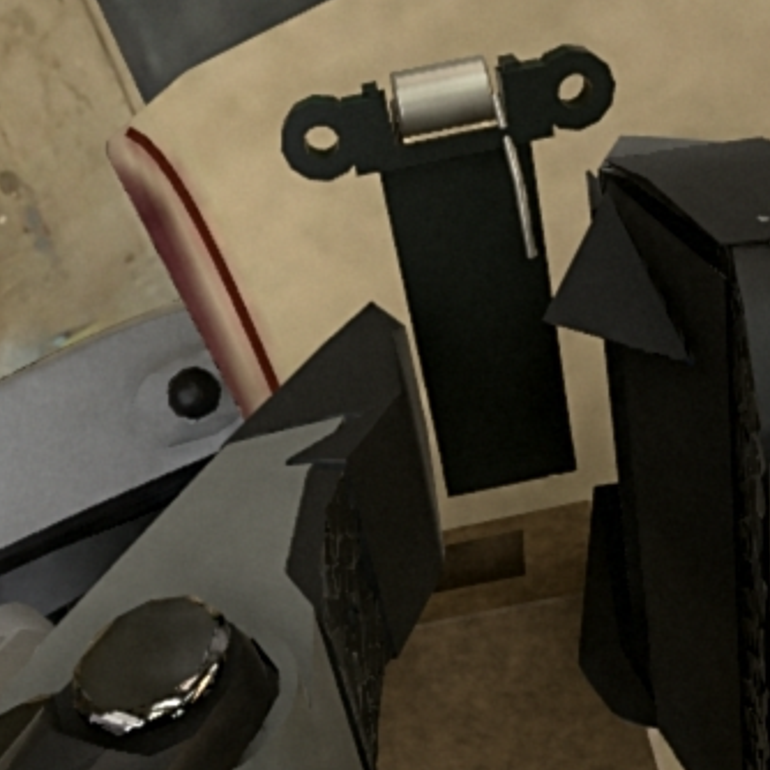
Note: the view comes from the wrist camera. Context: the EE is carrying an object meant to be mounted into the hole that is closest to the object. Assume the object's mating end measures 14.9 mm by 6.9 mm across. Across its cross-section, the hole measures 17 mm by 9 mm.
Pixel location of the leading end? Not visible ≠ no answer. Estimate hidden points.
(509, 476)
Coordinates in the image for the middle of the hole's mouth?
(460, 564)
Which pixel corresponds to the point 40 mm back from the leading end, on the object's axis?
(451, 150)
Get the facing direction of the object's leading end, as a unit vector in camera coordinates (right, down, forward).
[0.18, 0.89, 0.41]
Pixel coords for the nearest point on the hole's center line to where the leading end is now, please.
(426, 467)
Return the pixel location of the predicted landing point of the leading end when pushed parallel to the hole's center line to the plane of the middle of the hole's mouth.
(541, 578)
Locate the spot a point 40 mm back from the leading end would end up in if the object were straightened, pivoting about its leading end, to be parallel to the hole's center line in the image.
(406, 153)
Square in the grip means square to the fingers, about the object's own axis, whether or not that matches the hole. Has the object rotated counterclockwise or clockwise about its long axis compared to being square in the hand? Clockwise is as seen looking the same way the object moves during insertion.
Counterclockwise
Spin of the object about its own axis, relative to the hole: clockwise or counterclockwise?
Counterclockwise
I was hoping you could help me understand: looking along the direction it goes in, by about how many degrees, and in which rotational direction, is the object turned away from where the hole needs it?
8° counterclockwise
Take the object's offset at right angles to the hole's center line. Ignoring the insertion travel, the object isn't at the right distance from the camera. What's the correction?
Move it farther from the camera.
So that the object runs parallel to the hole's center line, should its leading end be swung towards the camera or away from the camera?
Towards
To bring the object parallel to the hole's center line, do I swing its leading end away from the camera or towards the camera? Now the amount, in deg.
Towards, 5°
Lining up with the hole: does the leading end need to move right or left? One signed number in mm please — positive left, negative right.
+9.1
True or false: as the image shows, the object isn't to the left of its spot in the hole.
True
